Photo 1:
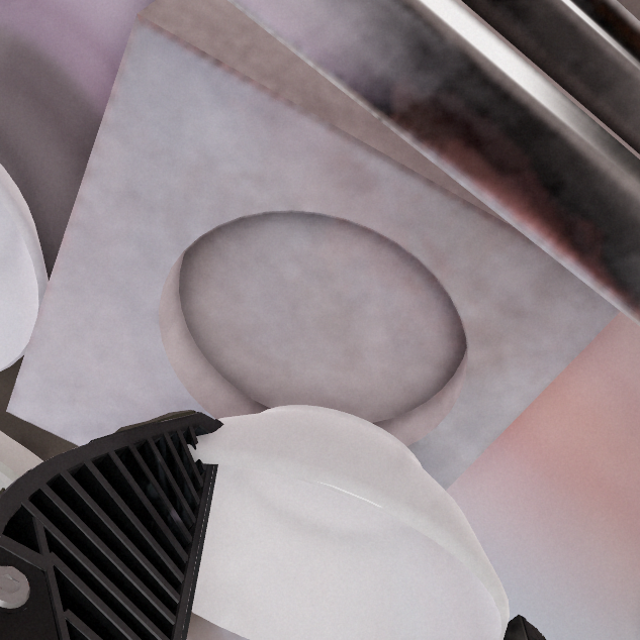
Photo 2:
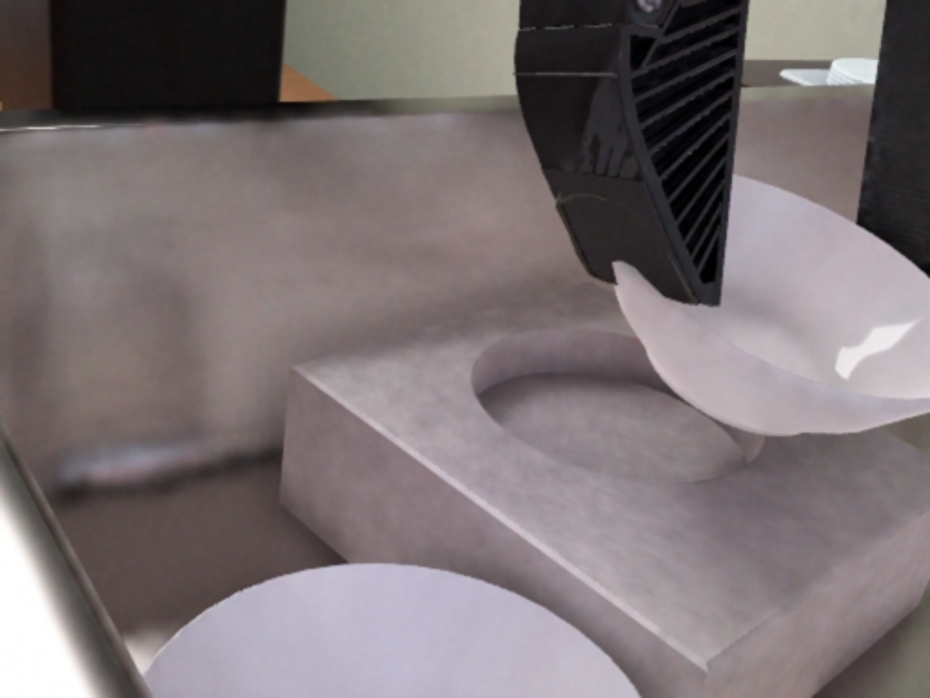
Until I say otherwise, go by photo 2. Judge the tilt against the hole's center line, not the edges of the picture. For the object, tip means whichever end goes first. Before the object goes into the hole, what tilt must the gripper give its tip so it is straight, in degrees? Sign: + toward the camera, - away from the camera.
+6°
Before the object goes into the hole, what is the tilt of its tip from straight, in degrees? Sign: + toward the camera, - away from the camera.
-6°
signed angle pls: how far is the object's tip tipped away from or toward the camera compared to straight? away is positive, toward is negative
+6°
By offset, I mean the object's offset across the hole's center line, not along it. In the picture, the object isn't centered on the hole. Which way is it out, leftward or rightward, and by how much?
Rightward, 20 mm
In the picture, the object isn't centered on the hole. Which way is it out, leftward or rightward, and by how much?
Rightward, 20 mm
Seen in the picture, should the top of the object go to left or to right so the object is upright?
left
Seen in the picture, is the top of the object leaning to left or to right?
right
